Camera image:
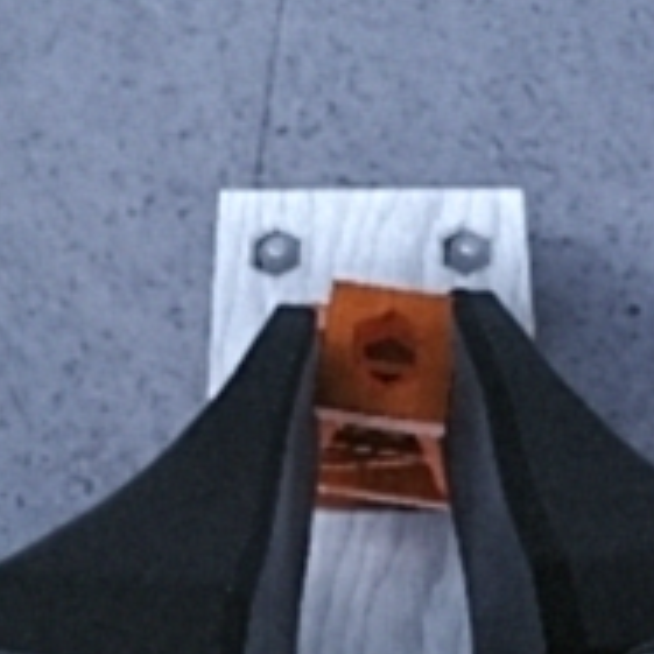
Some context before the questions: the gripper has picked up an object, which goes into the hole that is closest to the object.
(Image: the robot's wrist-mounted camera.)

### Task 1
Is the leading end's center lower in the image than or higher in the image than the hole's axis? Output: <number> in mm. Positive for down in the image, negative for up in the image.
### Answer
-0.4
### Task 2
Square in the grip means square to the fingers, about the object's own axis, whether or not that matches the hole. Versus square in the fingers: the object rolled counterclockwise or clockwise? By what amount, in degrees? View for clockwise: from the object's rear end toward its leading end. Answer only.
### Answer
Clockwise, 9°
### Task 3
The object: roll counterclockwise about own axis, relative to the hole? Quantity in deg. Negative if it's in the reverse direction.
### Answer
-9
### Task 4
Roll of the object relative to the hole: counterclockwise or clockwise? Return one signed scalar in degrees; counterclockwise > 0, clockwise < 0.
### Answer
-9
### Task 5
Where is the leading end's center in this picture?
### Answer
(385, 411)
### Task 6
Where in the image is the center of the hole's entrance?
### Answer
(372, 415)
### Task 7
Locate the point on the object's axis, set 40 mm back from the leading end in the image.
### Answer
(388, 352)
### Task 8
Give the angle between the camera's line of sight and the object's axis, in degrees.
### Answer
11°
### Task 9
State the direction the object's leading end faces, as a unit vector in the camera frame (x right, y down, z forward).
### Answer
[-0.03, 0.40, 0.92]
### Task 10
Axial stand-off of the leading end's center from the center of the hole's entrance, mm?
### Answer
Unclear from nearly end-on: about 0 to 5 mm. A side view would settle it.
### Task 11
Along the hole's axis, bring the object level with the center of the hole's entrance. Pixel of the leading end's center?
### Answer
(385, 412)
